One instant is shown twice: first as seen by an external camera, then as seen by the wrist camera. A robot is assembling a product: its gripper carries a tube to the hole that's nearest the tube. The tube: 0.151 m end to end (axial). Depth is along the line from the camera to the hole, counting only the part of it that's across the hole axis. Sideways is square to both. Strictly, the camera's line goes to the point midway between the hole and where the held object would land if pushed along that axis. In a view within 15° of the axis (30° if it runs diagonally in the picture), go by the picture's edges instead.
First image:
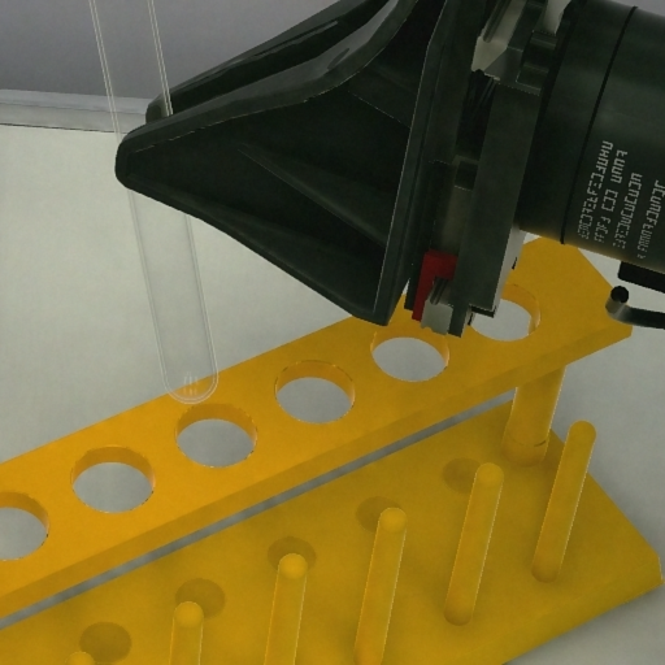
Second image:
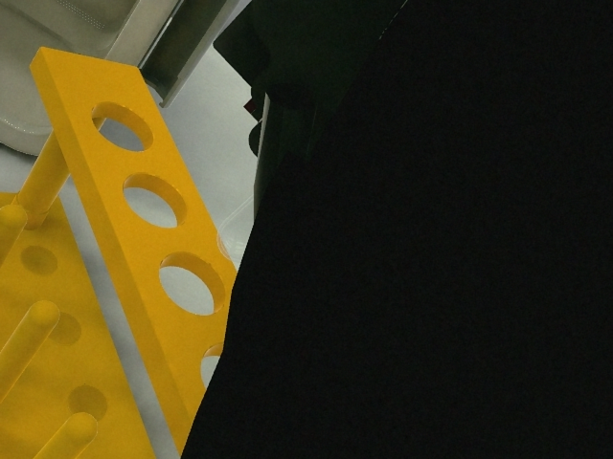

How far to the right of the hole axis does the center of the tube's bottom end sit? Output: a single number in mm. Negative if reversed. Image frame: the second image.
1.3
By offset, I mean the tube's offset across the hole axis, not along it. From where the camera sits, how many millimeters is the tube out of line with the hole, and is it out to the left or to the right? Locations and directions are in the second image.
1.3 mm, to the right
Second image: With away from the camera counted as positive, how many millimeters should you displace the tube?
-7.7 mm
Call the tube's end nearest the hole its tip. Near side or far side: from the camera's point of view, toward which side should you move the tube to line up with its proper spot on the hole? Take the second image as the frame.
Near side
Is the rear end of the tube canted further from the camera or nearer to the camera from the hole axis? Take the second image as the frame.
further
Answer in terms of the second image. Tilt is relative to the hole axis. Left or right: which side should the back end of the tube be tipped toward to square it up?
Left
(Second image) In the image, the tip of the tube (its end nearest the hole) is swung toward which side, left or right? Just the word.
left
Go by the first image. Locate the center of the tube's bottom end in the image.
(194, 397)
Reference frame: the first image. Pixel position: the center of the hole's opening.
(216, 434)
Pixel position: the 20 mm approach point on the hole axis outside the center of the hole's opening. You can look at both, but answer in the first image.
(220, 387)
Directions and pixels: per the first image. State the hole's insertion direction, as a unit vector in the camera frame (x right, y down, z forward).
[-0.10, 0.65, 0.75]
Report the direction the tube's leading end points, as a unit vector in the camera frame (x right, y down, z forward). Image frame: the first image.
[0.11, 0.79, 0.60]
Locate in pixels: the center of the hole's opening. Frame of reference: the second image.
(193, 282)
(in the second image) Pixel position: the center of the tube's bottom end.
(224, 253)
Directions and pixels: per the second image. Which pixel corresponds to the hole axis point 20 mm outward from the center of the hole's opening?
(228, 242)
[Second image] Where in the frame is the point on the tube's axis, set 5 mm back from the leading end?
(236, 243)
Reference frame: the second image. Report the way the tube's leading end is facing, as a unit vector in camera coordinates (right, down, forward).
[-0.72, 0.63, 0.28]
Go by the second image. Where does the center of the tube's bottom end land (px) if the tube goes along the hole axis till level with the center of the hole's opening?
(208, 272)
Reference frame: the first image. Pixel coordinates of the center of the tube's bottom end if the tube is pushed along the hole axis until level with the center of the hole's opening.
(192, 420)
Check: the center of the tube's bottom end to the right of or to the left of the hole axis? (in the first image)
left
